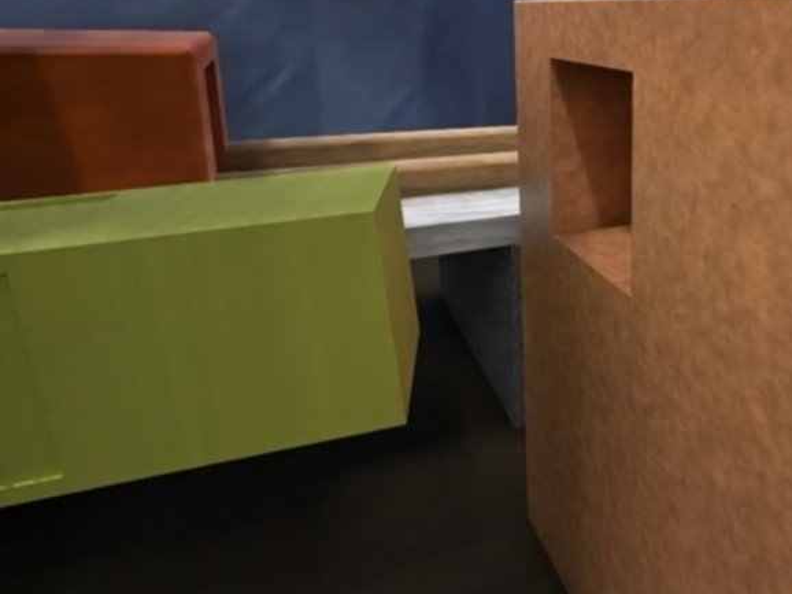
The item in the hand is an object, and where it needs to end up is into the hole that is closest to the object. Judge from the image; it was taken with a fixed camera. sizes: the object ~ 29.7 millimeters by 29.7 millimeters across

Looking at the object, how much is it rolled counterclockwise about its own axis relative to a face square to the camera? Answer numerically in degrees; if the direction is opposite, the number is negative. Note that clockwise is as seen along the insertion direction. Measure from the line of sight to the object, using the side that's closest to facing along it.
-20

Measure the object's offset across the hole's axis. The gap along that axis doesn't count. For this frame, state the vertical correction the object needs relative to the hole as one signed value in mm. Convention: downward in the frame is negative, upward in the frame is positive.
+14 mm

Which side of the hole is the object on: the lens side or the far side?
the far side

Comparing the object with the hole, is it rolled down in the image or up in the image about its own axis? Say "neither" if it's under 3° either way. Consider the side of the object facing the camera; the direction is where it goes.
neither

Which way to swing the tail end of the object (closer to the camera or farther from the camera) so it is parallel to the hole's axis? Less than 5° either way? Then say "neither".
closer

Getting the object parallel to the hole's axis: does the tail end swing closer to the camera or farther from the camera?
closer
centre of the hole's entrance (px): (586, 166)
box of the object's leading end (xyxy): [373, 163, 419, 424]
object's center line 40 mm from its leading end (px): (71, 328)
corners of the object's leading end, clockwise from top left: (395, 163), (419, 330), (406, 424), (373, 211)
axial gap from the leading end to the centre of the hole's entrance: 26 mm
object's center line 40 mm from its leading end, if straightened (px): (37, 338)
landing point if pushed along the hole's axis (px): (568, 253)
